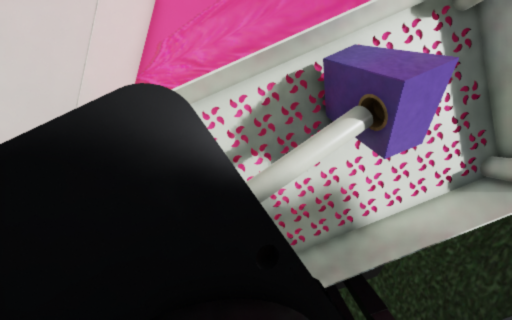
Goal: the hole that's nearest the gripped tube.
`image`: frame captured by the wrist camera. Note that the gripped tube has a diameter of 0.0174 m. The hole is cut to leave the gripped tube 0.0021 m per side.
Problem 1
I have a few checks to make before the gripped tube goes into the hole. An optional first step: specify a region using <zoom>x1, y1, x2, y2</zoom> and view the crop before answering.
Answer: <zoom>290, 80, 450, 240</zoom>
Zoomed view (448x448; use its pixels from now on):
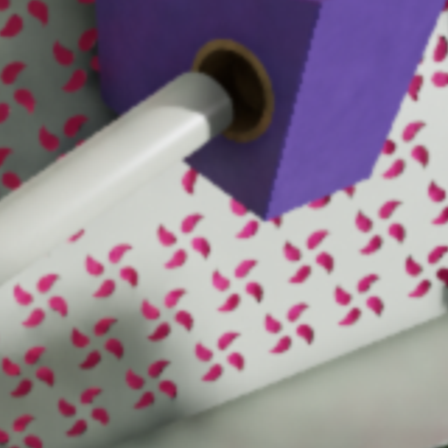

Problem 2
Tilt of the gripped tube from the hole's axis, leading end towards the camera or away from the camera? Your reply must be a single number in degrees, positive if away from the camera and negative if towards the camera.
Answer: 3.9

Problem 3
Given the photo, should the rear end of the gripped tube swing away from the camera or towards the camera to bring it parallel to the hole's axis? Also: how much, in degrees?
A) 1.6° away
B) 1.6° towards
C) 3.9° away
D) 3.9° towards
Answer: C

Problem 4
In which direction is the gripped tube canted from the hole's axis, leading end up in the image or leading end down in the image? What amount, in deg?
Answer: Up, 11.4°

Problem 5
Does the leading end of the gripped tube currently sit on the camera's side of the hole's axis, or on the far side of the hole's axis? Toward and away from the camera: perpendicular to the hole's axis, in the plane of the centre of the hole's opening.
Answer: Far side

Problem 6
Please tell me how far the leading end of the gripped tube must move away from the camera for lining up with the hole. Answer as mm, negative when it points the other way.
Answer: -3.1

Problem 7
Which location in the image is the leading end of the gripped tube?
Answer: (201,102)

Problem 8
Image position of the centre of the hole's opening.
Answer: (228,92)

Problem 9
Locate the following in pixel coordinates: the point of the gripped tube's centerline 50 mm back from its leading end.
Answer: (42,213)

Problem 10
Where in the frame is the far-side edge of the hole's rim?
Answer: (202,103)

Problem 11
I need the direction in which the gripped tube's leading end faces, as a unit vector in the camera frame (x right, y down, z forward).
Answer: [0.82, -0.57, 0.04]

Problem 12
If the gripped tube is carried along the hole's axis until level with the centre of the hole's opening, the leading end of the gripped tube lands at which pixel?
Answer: (220,94)

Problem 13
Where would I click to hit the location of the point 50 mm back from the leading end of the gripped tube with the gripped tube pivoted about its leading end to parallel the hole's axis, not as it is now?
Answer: (19,180)
